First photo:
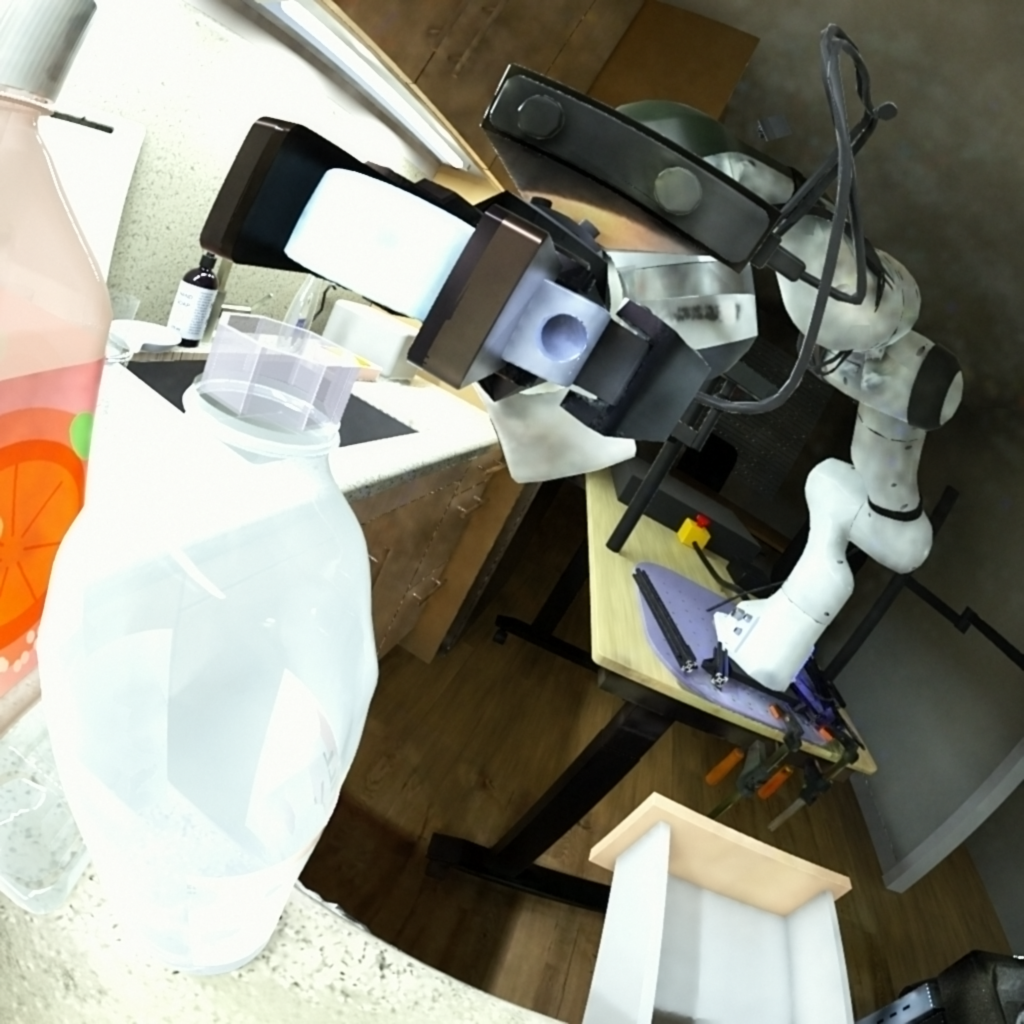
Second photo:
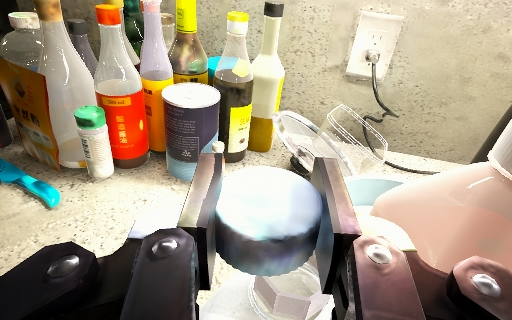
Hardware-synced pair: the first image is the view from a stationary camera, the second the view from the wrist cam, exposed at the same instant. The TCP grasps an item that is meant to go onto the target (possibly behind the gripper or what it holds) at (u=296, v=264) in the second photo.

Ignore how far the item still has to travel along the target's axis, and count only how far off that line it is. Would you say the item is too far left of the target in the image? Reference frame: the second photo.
Yes

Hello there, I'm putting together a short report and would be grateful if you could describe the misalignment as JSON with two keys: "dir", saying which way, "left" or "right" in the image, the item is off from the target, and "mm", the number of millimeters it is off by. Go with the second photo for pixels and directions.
{"dir": "left", "mm": 12}

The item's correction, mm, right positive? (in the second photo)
12 mm

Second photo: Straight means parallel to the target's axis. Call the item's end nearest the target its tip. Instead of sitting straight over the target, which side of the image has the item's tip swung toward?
Right

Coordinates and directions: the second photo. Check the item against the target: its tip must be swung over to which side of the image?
Left
